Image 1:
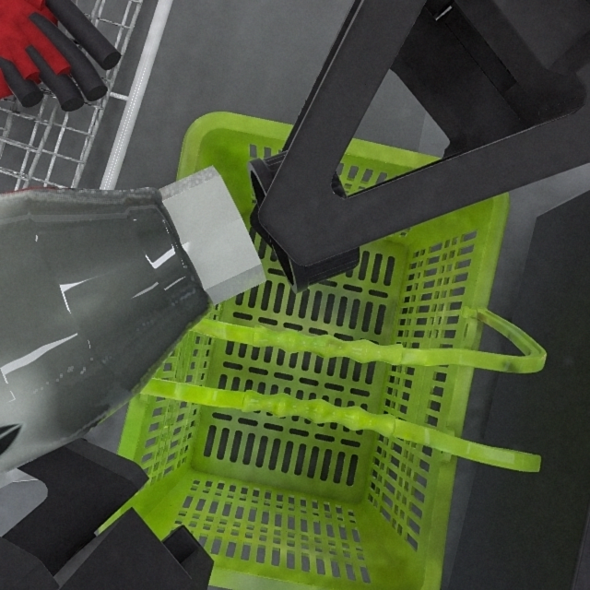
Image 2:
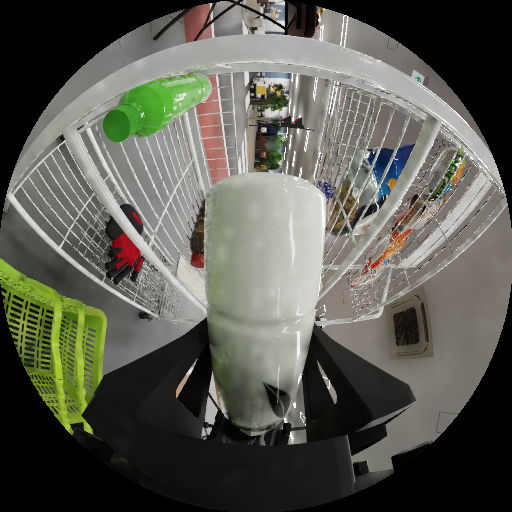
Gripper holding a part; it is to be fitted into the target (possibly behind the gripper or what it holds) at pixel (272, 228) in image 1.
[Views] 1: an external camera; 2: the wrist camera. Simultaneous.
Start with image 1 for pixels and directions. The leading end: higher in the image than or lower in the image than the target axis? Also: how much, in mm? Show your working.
Leading end at x=240, y=223, target at x=272, y=228
Gap along the axis ≈ 6.9 mm
Pushed straight in, it lands at x=270, y=212
Its miss has a component of 15.8 px toward the top of the picture
Scale that way ≈ 4.52 px/mm
Offset = 15.8 / 4.52 = 3.5 mm
=> Higher, 3.5 mm
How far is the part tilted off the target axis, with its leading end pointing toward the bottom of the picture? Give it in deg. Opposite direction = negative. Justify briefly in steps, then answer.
Leading end at x=240, y=223
50 mm back along its center line: x=19, y=323
If it were straight, that would be at x=13, y=306
The difference has a component of 17.6 px toward the bottom of the picture
At about 4.89 px/mm, that's 17.6 / 4.89 = 3.6 mm
Its tail end leans asin(3.6 / 50) = 4° that way, so its leading end points toward the top of the picture
=> -4
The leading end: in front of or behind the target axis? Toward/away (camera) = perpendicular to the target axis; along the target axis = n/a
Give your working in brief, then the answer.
Image 1: leading end at x=240, y=223, target at x=272, y=228
Image 2: leading end at x=253, y=424, target at x=241, y=428
Let g be the gap along the axis, d the offset away from image 1's camera, and s the offset downward in image 1
s ≈ -3.5 mm
In image 1 it looks 6.1 mm out along the axis: 1.0 g + 0.08 d = 6.1
In image 2 it looks 10.4 mm across the axis (right is positive): -0.95 d - 0.3 s = 10.4
Solving: g = 6.9 mm, d = -9.8 mm
=> In front
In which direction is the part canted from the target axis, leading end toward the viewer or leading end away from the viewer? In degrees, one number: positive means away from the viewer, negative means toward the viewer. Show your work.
If it were straight, the part would be seen about 88° from end-on
It's seen about 87° from end-on
Its tail end leans 88 - 87 = 1° toward the viewer, so its leading end points away from the viewer
=> 1
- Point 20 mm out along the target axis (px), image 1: x=190, y=258
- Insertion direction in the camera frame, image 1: [0.93, -0.35, 0.08]
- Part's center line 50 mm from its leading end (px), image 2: x=255, y=394
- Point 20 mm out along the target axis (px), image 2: x=241, y=417
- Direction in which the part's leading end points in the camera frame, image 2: [-0.04, 0.99, 0.16]
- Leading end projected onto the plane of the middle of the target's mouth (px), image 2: x=253, y=427
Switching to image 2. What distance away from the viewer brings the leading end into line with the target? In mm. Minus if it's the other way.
-1.0
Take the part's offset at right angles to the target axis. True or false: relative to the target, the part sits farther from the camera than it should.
True
